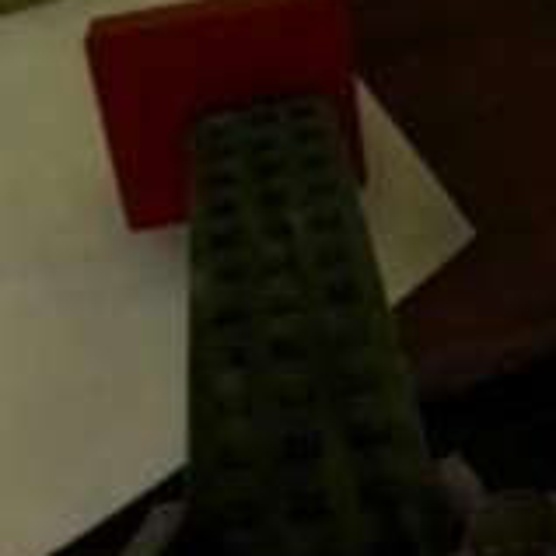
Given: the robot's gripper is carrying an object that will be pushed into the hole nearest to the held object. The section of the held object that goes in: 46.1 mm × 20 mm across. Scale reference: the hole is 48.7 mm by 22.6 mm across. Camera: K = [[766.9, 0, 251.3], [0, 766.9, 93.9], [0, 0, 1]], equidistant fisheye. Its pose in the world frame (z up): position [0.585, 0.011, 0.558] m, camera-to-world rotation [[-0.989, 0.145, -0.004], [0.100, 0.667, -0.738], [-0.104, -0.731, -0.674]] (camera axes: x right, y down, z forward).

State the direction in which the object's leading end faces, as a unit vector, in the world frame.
[-0.02, -0.98, -0.21]
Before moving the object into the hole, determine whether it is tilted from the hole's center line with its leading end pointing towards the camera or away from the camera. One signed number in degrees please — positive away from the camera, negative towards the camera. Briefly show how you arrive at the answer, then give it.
If it were straight, the object would be seen about 22° from end-on
It's seen about 33° from end-on
Its tail end leans 33 - 22 = 11° away from the camera, so its leading end points towards the camera
Answer: -11
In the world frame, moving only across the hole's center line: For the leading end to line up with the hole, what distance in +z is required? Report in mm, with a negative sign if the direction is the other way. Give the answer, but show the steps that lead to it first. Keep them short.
Move right ≈ -0.6 mm, along [-0.98, -0.11, 0.13]
Move away from the camera ≈ 6.4 mm, along [-0.17, 0.38, -0.91]
z: -0.6 × 0.13 + 6.4 × -0.91 = -5.9 mm
Answer: -5.9
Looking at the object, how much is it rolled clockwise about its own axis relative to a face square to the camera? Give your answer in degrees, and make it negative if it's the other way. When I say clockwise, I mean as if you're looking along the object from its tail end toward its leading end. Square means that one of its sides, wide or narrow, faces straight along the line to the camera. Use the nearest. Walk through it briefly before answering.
Across its leading end, its midline runs from (206, 137) to (324, 114)
Square to the camera, that would run from (205, 133) to (324, 118)
So it's rolled about 5° counterclockwise
Answer: -5
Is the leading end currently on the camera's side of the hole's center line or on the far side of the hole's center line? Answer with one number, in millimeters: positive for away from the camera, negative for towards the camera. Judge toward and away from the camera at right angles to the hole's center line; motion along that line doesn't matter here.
-6.4
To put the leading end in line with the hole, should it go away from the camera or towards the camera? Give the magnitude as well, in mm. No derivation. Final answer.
Away, 6.4 mm
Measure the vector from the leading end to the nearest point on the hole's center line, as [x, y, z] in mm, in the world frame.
[-0.5, 2.5, -5.9]
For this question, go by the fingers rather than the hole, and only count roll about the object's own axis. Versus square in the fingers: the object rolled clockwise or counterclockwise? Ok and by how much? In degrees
Clockwise, 1°
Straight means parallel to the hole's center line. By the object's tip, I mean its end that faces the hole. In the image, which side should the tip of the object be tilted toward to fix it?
Left
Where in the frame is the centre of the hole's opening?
(264, 130)
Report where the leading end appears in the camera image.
(265, 126)
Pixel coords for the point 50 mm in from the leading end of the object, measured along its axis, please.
(277, 225)
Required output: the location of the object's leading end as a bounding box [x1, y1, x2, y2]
[201, 94, 326, 156]
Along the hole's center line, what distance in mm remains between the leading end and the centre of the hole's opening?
Can't tell exactly from this far: roughly 6 to 34 mm. A closer look would help.
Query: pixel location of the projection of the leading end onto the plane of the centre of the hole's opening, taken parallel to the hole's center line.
(260, 113)
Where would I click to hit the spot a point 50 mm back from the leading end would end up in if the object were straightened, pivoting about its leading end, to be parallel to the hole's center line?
(287, 192)
